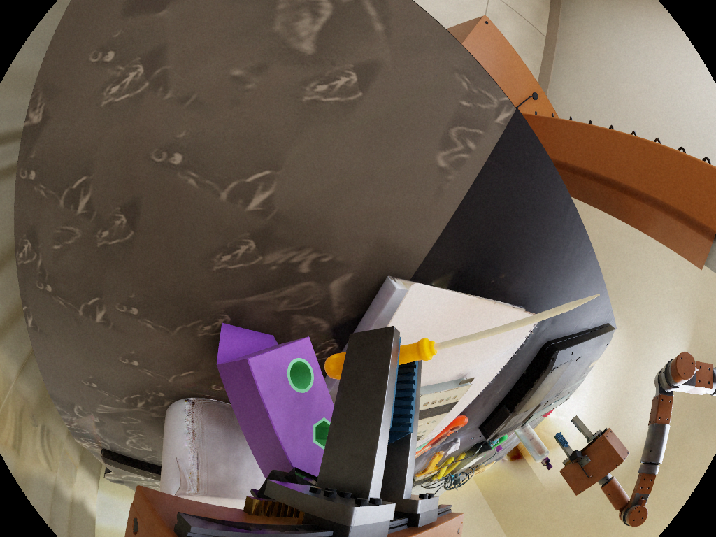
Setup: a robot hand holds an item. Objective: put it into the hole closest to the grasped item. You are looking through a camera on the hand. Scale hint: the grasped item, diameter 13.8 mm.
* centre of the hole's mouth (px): (301, 375)
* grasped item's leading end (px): (329, 368)
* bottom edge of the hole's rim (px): (303, 389)
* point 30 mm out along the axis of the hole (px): (338, 369)
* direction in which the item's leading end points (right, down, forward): [-0.83, 0.32, 0.46]
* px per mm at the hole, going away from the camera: 1.2
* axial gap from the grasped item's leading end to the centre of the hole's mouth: 27.0 mm
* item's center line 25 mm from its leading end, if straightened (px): (367, 360)
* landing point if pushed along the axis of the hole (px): (295, 373)
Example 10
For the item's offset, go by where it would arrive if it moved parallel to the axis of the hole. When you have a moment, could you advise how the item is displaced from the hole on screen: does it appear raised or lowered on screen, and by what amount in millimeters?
Raised, 1.7 mm
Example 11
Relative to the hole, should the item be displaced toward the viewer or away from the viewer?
Away from the viewer
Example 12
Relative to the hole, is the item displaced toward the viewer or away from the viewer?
Toward the viewer
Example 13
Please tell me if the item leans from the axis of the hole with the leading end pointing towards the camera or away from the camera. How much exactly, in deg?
2.7° towards
